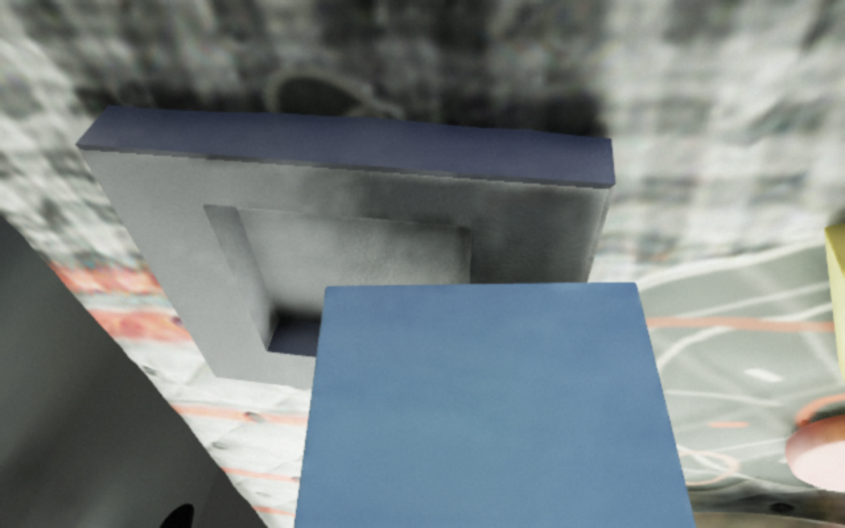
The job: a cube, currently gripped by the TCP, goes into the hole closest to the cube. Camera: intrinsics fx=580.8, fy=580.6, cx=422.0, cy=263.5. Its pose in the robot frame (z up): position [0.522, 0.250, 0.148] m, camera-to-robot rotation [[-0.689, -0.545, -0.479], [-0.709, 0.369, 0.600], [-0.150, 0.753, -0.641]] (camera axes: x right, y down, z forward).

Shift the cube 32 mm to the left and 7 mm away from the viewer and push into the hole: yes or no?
No. Swing the cube's rear end 8° to the left and 3° toward the viewer, pivoting on its leading end. Then make that move, and guide it straight in.

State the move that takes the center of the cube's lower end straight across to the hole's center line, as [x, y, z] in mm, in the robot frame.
[21.0, 25.4, 0.0]

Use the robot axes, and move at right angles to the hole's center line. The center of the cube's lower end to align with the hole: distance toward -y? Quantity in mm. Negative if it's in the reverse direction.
-25

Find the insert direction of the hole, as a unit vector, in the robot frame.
[0.00, 0.00, -1.00]

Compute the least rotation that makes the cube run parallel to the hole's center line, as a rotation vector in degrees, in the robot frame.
[-3, 9, 0]
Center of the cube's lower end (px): [474, 355]
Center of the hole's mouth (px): [350, 300]
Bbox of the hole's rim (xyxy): [201, 203, 472, 374]
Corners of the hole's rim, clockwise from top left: [201, 203], [472, 226], [465, 374], [266, 351]
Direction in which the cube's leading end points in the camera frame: [0.01, -0.81, 0.59]
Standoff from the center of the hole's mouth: 13 mm
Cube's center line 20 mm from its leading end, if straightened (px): [465, 436]
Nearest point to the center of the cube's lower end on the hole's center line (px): [338, 343]
